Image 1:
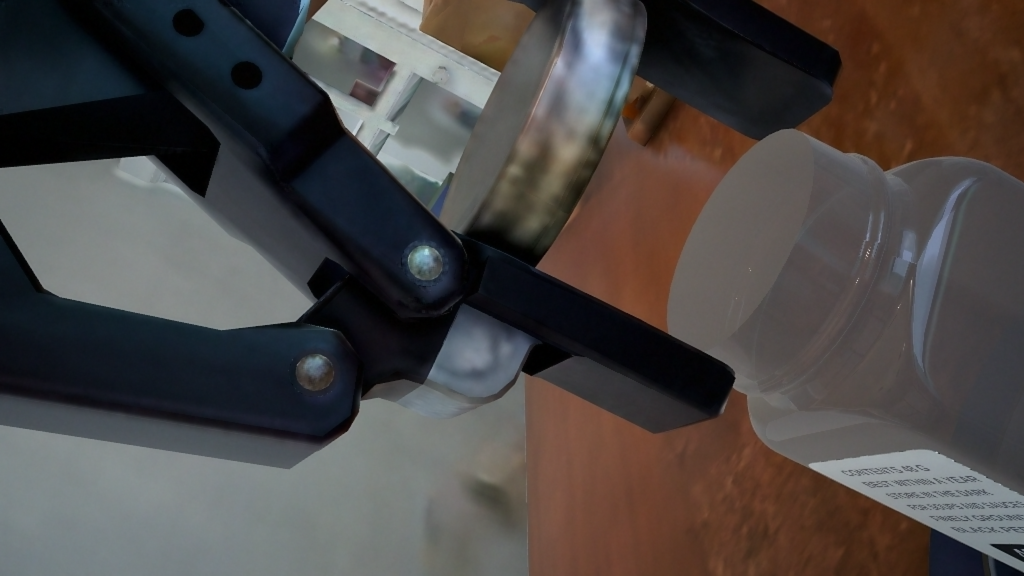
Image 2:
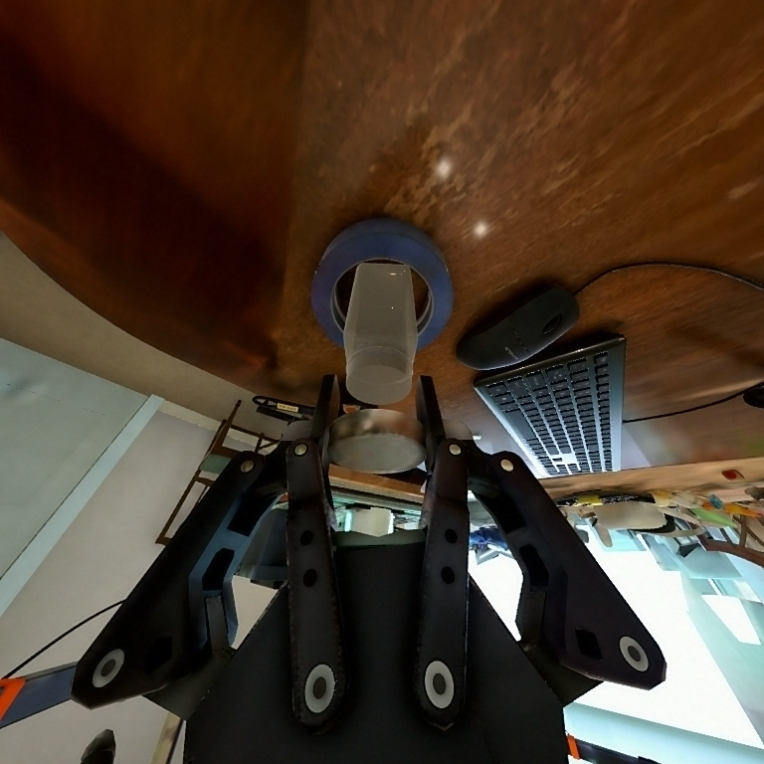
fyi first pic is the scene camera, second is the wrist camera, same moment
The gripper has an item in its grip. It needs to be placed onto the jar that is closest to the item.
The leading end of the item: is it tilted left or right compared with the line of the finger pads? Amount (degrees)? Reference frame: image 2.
2° right
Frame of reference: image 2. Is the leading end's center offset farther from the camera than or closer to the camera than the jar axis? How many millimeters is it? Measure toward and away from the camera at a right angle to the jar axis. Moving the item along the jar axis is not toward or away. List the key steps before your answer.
Image 2: leading end at (377, 435), jar at (378, 387)
Image 1: leading end at (567, 149), jar at (735, 239)
Let g be the gap along the axis, d the offset away from image 2's camera, and s the offset to the right in image 2
s ≈ 0.5 mm
In image 2 it looks 22.5 mm out along the axis: 0.8 g + 0.6 d = 22.5
In image 1 it looks 26.5 mm out along the axis: 0.93 g - 0.34 d + 0.16 s = 26.5
Solving: g = 28.3 mm, d = -0.3 mm
Final answer: 0.3 mm closer
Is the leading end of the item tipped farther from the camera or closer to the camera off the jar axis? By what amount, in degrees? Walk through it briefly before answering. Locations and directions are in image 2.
If it were straight, the item would be seen about 65° from end-on
It's seen about 62° from end-on
Its rear end leans 65 - 62 = 3° closer to the camera, so its leading end points farther from the camera
Final answer: 3° farther
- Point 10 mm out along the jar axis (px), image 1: (677, 209)
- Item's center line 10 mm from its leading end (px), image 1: (504, 117)
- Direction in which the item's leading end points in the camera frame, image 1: [0.89, 0.42, 0.20]
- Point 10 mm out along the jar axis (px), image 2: (378, 402)
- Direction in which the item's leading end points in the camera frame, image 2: [0.02, -0.75, 0.66]
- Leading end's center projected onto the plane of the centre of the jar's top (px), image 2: (379, 387)
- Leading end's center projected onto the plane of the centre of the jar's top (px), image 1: (734, 237)
